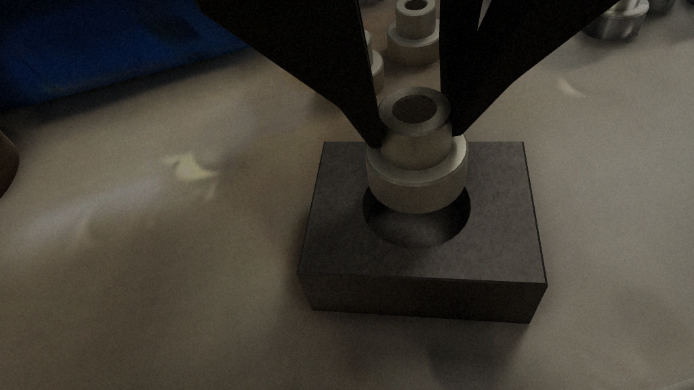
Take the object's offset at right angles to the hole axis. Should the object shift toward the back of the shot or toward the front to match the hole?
Toward the front
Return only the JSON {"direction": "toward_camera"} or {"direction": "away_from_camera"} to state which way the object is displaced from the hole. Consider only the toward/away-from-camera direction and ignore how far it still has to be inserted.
{"direction": "away_from_camera"}
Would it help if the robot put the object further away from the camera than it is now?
No
